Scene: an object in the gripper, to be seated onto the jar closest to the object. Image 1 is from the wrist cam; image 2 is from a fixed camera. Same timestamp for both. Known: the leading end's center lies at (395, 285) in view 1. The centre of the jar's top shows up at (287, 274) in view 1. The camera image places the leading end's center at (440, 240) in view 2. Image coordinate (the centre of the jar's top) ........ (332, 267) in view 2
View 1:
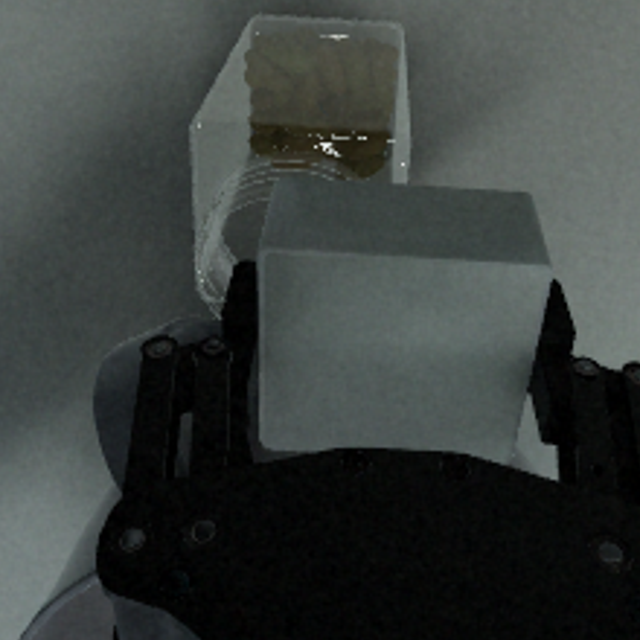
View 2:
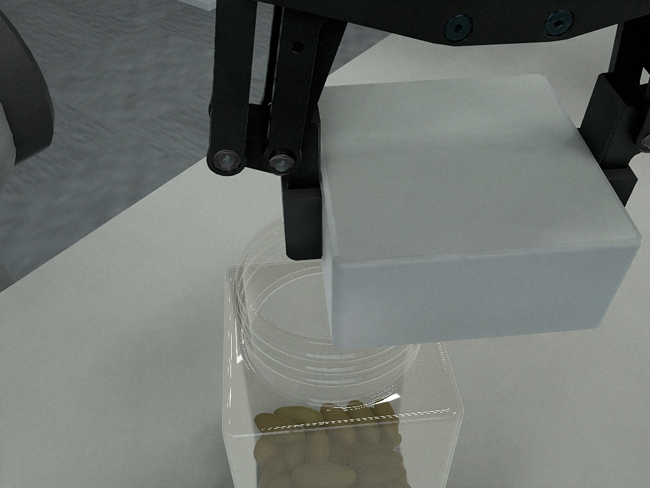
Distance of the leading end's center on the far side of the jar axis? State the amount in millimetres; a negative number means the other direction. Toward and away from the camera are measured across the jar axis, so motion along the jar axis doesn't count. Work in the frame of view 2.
7.3
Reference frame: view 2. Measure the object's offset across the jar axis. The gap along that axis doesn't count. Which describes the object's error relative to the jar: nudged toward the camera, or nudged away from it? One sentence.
It's nudged away from the camera.
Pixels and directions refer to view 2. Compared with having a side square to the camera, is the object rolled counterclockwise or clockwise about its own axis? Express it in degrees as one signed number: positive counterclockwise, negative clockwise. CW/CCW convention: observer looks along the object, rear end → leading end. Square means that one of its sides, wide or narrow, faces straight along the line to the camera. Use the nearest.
20
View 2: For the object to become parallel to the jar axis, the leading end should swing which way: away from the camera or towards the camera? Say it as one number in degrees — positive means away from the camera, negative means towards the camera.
-4
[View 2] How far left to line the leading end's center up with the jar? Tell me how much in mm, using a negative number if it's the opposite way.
24.9
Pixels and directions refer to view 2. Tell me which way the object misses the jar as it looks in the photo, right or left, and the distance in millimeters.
Right, 24.9 millimeters
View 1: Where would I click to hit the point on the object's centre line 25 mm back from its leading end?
(395, 363)
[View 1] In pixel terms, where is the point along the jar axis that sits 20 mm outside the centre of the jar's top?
(277, 327)
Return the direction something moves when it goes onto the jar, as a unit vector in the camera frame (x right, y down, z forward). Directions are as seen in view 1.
[0.03, -0.44, 0.90]
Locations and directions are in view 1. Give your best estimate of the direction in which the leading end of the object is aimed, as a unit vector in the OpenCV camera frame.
[0.03, -0.49, 0.87]
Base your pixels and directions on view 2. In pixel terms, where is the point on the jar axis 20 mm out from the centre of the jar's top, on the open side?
(331, 201)
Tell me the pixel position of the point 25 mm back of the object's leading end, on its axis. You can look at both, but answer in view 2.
(455, 157)
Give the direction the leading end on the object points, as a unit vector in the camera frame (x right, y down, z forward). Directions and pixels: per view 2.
[0.00, 0.69, 0.72]
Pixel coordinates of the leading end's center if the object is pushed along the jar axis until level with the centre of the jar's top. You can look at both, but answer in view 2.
(438, 253)
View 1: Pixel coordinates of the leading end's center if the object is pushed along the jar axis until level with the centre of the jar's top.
(394, 275)
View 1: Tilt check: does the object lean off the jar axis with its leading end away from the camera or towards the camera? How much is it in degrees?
towards, 4 deg
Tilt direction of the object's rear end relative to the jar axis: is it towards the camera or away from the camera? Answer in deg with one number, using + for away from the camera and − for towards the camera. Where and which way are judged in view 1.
4
